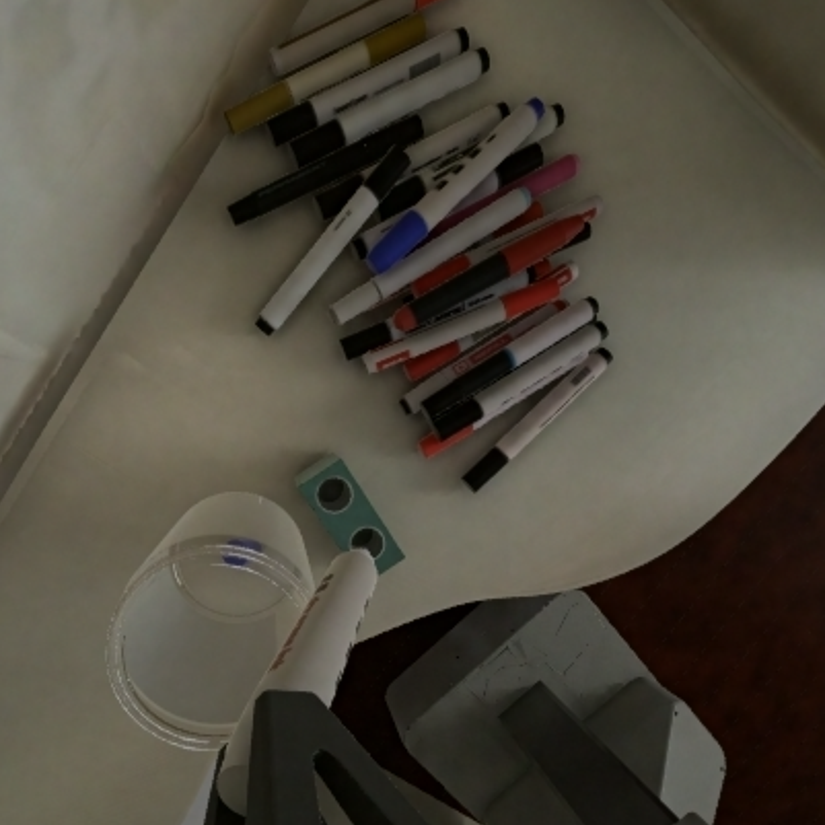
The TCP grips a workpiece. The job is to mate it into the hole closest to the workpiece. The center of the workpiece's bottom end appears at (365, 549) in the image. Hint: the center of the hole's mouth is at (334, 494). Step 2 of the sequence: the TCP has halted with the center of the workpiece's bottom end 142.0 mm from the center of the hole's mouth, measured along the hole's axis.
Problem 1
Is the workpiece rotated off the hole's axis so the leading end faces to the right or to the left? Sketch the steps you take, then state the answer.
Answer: Leading end at (365, 549)
50 mm back along its center line: (337, 607)
If it were straight, that would be at (392, 589)
The difference has a component of 53.2 px to the left
At about 3.2 px/mm, that's 53.2 / 3.2 = 16.6 mm
Its back end leans asin(16.6 / 50) = 19° that way, so its leading end points to the right
Answer: right
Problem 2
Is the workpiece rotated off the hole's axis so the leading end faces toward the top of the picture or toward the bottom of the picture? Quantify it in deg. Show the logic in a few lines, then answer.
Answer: Leading end at (365, 549)
50 mm back along its center line: (337, 607)
If it were straight, that would be at (392, 589)
The difference has a component of 19.4 px toward the bottom of the picture
At about 3.08 px/mm, that's 19.4 / 3.08 = 6.3 mm
Its back end leans asin(6.3 / 50) = 7° that way, so its leading end points toward the top of the picture
Answer: up, 7 degrees
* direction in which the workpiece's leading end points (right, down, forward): [0.21, -0.33, 0.92]
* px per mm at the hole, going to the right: 1.6
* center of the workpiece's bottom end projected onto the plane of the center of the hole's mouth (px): (328, 496)
